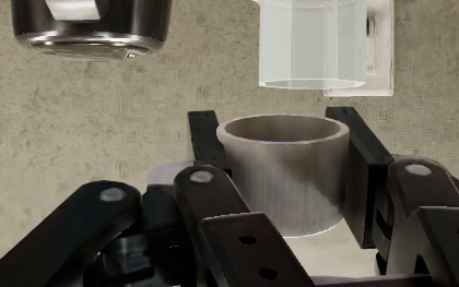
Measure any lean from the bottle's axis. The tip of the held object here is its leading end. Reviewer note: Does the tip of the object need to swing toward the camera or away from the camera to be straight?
The tip needs to swing 16° away from the camera.

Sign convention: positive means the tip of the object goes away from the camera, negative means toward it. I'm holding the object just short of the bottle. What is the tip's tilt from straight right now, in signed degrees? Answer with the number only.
-16

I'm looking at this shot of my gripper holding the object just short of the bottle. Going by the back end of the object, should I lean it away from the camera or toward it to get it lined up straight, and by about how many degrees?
Toward the camera, 16°

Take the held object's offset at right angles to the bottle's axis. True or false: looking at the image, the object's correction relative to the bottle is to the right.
True

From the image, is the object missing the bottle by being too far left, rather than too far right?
Yes
